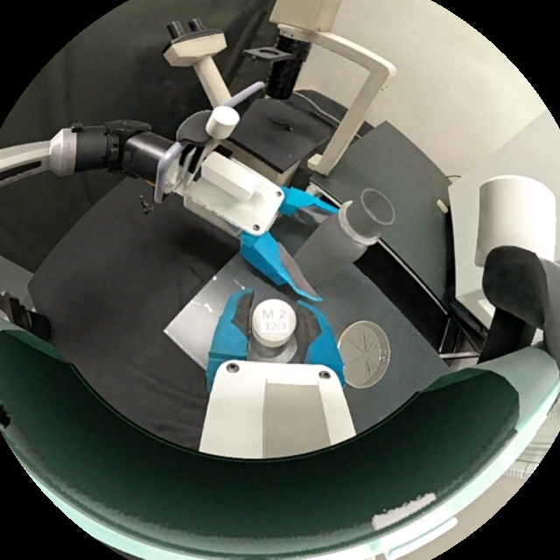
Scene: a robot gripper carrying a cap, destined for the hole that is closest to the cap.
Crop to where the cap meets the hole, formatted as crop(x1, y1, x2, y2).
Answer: crop(210, 280, 310, 380)
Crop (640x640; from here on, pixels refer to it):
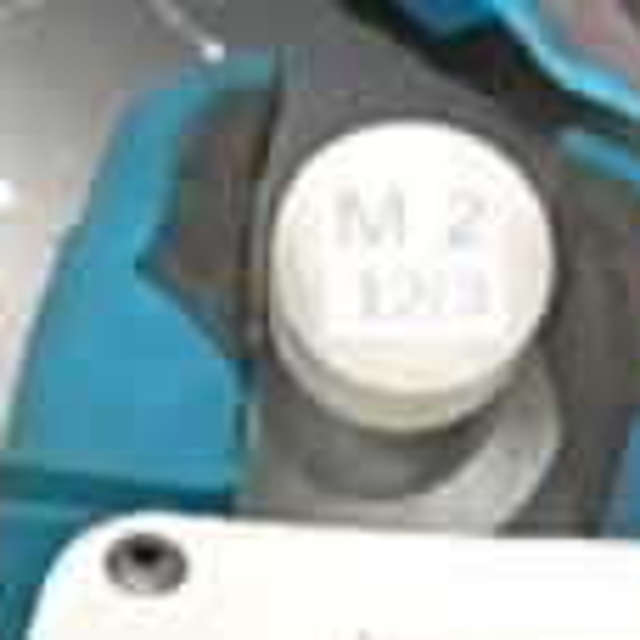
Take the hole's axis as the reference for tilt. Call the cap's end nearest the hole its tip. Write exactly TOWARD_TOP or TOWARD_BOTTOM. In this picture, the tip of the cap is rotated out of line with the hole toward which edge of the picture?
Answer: TOWARD_BOTTOM
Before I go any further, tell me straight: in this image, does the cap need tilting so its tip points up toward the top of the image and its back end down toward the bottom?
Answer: Yes
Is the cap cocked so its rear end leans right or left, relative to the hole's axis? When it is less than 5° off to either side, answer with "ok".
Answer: left
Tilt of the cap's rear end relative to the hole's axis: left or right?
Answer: left
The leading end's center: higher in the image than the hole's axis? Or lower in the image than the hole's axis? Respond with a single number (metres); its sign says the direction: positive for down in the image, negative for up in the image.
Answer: -0.0112
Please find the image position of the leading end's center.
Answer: (401, 300)
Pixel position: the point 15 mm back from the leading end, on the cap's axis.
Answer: (407, 275)
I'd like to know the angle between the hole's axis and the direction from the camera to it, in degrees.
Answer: 12.1
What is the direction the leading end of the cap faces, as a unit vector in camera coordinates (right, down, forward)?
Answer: [-0.09, 0.44, 0.89]
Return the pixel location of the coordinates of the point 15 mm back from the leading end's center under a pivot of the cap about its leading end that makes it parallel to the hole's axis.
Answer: (424, 293)
